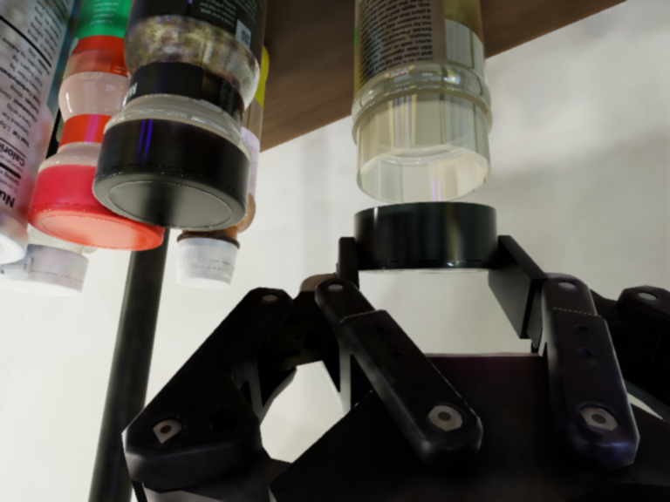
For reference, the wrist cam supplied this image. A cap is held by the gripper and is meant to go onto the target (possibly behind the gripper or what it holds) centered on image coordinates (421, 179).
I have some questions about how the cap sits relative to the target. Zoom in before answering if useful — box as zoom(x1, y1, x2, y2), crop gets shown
zoom(320, 80, 540, 300)
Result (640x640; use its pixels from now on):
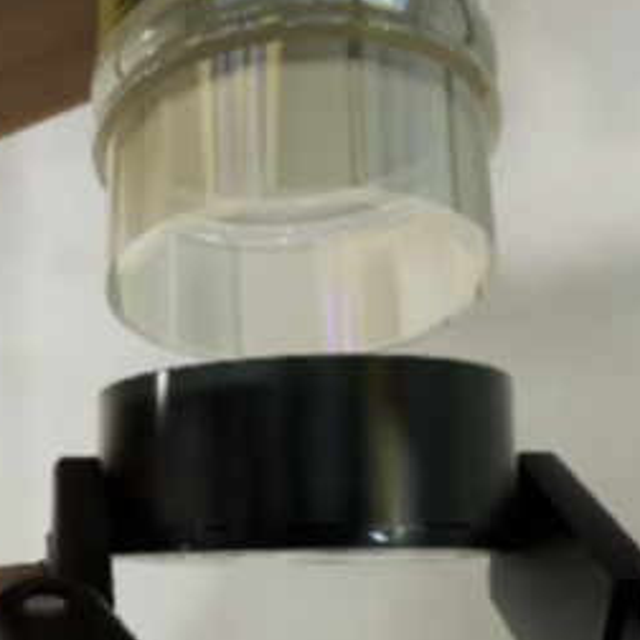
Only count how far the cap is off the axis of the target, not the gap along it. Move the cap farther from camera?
No
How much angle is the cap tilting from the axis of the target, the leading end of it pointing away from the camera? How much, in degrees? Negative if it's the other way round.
-12.9
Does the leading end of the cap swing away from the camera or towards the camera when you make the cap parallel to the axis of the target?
Away
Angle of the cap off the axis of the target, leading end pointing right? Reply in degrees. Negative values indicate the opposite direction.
+0.7
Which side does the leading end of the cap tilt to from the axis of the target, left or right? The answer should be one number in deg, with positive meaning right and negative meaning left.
+0.7
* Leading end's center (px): [297, 392]
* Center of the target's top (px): [296, 290]
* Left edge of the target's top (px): [115, 302]
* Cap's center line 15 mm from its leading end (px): [300, 504]
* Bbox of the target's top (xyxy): [115, 194, 487, 362]
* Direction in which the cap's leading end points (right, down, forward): [-0.01, -1.00, 0.08]
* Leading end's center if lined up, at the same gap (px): [299, 378]
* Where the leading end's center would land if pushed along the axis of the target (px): [294, 307]
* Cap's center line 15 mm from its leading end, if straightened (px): [301, 499]
